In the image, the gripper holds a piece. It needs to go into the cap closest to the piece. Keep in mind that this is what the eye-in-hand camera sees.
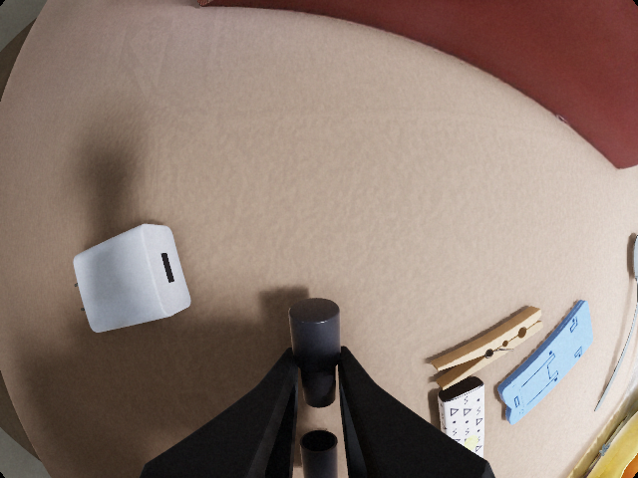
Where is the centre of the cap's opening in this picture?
(318, 440)
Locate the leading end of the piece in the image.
(319, 396)
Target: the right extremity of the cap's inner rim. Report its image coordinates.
(335, 439)
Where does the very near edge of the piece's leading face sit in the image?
(320, 408)
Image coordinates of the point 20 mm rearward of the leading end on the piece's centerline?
(317, 361)
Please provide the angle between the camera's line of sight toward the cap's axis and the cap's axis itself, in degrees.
47.8
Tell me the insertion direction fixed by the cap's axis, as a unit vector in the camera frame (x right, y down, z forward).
[0.04, 1.00, -0.01]
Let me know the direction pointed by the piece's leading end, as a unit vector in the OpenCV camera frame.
[0.04, 0.97, 0.24]
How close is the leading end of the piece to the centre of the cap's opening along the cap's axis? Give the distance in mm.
27.5 mm
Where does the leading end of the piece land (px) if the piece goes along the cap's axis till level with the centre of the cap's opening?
(322, 442)
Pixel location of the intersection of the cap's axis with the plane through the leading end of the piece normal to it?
(316, 395)
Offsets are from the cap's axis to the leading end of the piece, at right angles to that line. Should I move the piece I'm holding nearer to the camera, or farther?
I should move it farther.
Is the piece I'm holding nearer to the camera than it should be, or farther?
It's nearer than it should be.
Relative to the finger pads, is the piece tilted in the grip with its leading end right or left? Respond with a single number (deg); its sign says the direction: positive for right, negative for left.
0.8
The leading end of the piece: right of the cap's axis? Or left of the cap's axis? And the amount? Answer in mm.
1.5 mm right
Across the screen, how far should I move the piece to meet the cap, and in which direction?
1.5 mm to the left
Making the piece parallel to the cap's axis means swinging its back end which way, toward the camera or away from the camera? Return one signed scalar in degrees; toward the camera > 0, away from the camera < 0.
-14.5
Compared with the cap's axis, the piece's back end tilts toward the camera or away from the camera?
toward
